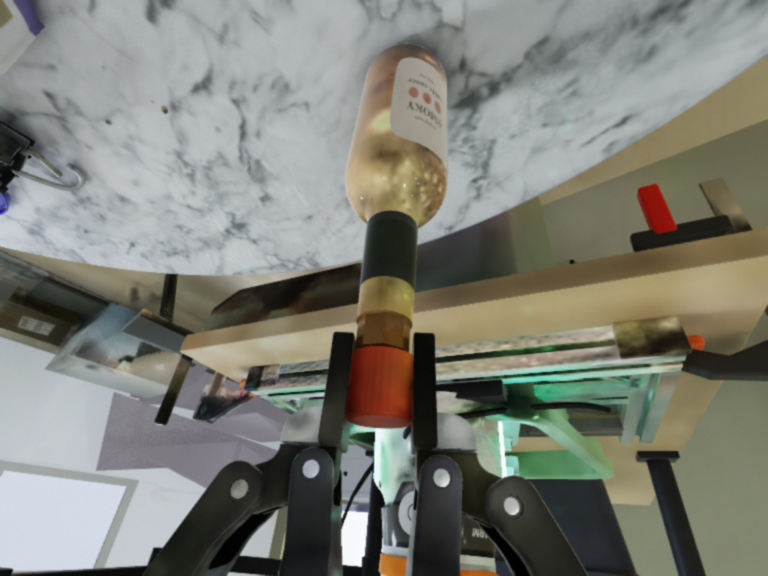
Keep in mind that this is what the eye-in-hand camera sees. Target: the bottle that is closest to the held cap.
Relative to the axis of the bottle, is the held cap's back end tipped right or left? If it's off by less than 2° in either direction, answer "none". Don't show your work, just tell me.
none

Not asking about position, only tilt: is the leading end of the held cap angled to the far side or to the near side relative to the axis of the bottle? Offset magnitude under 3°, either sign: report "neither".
neither

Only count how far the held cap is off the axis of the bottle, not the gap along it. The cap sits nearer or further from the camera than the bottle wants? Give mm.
Further, 2.1 mm.

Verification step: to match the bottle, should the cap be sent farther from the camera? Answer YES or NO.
NO
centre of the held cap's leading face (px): (384, 358)
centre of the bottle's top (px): (382, 354)
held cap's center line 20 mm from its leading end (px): (379, 417)
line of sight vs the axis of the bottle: 67°
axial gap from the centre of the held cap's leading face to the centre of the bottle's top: 0.7 mm
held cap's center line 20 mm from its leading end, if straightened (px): (379, 417)
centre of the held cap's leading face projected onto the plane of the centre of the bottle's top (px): (384, 356)
